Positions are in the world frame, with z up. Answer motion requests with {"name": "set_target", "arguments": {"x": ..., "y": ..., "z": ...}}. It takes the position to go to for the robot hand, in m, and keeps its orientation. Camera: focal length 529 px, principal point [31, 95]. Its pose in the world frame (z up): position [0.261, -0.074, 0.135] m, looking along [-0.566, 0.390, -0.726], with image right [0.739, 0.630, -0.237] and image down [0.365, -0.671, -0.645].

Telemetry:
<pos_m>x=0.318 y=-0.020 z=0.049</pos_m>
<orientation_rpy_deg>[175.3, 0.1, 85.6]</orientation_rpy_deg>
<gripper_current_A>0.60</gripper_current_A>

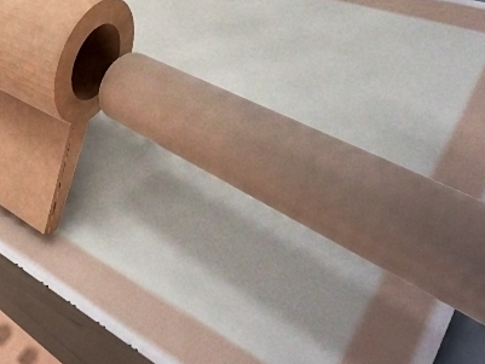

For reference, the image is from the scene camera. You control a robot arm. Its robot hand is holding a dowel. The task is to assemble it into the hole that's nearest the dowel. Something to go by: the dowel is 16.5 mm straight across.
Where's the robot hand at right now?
x=0.318 y=-0.020 z=0.049

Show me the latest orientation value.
[175.3, 0.1, 85.6]
